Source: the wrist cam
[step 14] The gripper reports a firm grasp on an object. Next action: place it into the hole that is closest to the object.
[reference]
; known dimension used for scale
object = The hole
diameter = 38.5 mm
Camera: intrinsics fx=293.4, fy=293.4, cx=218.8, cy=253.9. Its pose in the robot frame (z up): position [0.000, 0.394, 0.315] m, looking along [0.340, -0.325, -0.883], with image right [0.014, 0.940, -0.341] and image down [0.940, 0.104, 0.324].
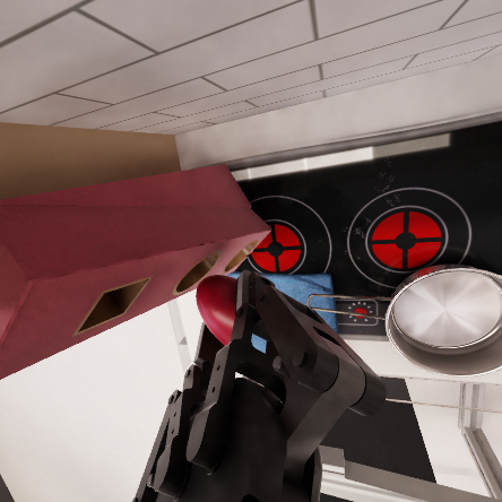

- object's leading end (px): (200, 281)
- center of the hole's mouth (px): (197, 273)
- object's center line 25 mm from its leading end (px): (230, 307)
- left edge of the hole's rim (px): (176, 292)
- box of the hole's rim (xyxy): [176, 253, 218, 292]
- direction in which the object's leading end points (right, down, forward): [-0.75, -0.66, 0.08]
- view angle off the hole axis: 77°
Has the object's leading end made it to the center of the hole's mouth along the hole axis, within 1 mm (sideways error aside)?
no
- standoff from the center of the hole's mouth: 8.2 mm
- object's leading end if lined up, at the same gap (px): (205, 281)
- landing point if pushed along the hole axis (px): (192, 272)
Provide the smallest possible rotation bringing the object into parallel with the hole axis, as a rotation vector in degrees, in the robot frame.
[8, -6, -1]
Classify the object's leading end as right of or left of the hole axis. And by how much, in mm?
left, 2.3 mm
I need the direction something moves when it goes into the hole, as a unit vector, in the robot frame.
[-0.60, -0.78, -0.20]
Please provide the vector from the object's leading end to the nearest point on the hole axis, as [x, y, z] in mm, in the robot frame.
[5.4, -1.3, -11.1]
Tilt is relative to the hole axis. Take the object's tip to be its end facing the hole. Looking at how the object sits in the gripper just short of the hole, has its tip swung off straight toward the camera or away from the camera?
Its tip has swung 8° toward the camera.
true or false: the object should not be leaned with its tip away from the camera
false
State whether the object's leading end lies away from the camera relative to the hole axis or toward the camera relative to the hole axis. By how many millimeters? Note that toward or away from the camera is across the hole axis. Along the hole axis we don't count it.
Hard to tell from this view: probably between 18.0 mm toward and 4.0 mm toward. I'd look again from closer, or from another side.
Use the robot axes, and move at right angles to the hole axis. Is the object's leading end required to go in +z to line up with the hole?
no
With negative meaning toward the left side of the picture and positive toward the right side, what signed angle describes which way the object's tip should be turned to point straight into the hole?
+6°
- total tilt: 10°
